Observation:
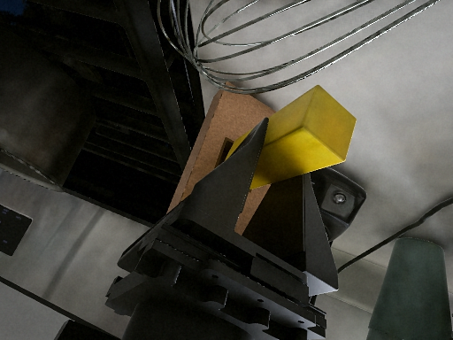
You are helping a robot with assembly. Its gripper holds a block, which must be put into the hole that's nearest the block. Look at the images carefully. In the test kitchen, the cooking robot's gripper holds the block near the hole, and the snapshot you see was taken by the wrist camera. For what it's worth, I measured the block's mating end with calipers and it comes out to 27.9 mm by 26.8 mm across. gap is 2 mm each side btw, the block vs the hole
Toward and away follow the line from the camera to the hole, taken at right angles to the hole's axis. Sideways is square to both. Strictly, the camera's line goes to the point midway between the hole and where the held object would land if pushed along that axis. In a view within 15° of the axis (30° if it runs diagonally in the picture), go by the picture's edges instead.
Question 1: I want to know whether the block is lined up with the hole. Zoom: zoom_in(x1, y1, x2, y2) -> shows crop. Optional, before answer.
zoom_in(140, 70, 350, 280)
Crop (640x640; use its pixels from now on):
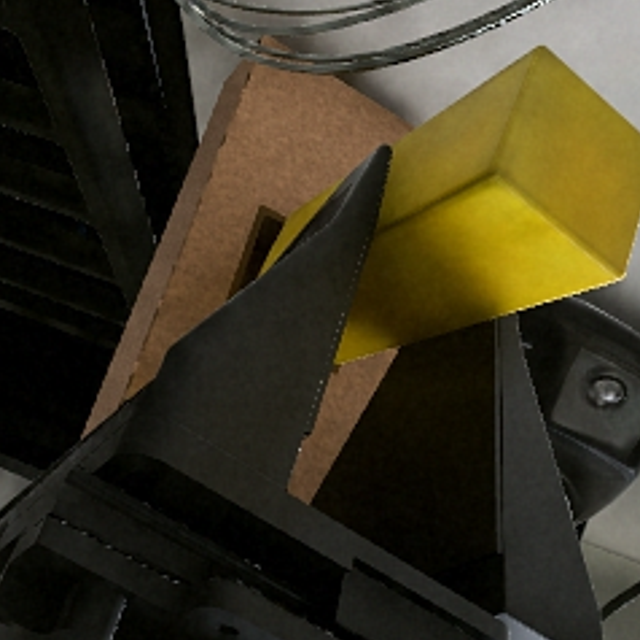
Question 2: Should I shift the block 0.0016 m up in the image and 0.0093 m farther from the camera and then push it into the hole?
Not yet. Twist the block 8° counterclockwise, as seen from its back end. Then make that move, and slide it straight in.
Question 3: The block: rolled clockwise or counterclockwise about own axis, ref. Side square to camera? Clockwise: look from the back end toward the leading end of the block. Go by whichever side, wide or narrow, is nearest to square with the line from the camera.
counterclockwise
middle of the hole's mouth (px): [298, 289]
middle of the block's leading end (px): [312, 289]
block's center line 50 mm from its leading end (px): [447, 224]
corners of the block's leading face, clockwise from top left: [288, 212], [376, 276], [336, 367], [242, 303]
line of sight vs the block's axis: 33°
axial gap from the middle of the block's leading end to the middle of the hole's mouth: 0.0203 m
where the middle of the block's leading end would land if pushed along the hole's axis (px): [274, 308]
